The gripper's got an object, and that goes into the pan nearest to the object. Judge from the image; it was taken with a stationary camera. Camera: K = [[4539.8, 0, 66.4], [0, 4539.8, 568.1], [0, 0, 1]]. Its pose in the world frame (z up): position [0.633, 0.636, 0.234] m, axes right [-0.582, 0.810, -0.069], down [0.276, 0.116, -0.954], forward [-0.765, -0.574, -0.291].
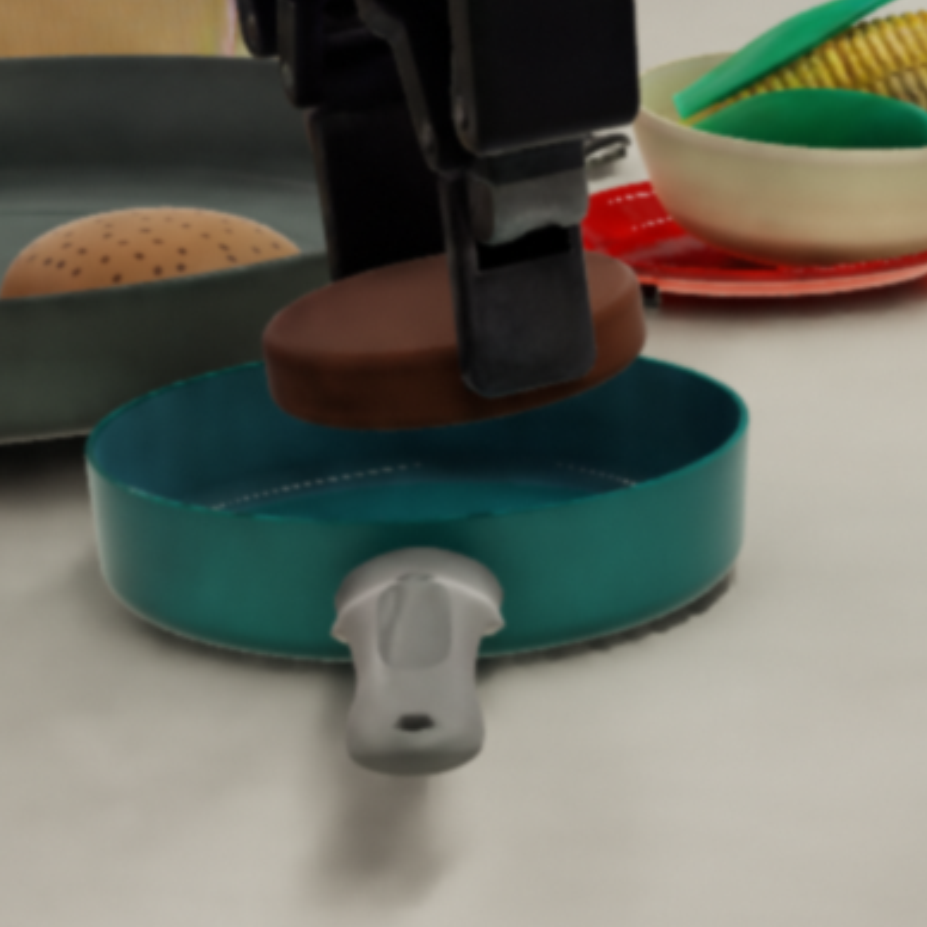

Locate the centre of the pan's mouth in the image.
(415, 426)
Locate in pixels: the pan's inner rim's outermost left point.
(92, 442)
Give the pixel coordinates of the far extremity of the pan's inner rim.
(412, 345)
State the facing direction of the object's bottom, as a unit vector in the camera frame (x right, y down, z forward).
[0.17, 0.94, 0.30]
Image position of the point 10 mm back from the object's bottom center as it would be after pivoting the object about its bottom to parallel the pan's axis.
(456, 317)
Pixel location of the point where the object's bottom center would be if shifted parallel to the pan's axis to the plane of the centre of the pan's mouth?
(460, 421)
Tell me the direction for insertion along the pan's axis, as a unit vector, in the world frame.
[0.00, 0.00, -1.00]
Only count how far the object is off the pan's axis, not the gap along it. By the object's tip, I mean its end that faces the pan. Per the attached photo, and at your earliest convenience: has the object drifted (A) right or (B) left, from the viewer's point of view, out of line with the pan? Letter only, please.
A
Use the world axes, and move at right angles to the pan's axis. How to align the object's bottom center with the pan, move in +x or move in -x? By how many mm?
5.7 mm +x
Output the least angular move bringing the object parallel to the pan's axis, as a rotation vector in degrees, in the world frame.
[-4, -4, 0]
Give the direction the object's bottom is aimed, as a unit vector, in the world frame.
[-0.07, 0.08, -0.99]
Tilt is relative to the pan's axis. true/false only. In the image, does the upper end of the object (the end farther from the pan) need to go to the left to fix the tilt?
false
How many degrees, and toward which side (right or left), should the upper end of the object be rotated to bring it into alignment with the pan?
6° to the right
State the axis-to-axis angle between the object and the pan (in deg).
6
